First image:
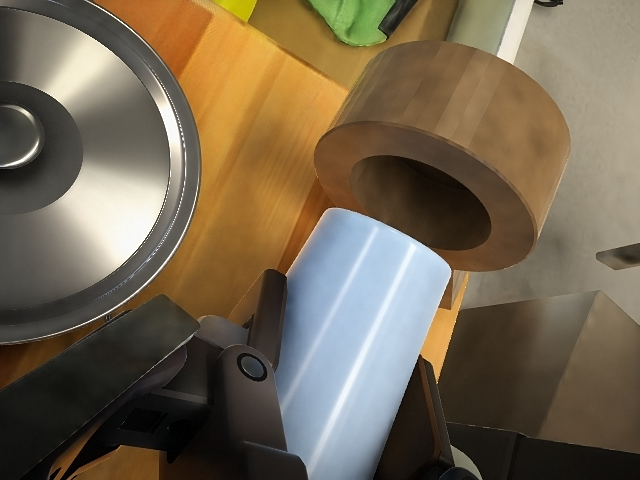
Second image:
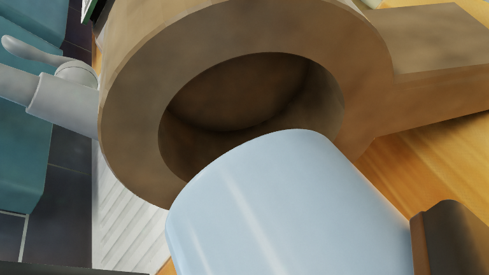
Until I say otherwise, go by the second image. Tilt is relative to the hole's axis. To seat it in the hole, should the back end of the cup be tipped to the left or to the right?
left

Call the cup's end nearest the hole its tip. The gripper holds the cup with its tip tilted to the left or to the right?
The tip is tilted to the left.

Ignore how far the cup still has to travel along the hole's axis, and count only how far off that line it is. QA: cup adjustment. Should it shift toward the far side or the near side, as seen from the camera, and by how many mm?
Near side, 0.8 mm

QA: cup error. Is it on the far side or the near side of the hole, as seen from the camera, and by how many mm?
Far side, 0.8 mm

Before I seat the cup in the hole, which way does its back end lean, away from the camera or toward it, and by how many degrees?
Away from the camera, by 8 degrees.

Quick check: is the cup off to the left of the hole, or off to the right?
It's off to the left.

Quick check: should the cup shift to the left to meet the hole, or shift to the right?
It should shift to the right.

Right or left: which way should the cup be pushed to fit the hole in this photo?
It should be pushed to the right.
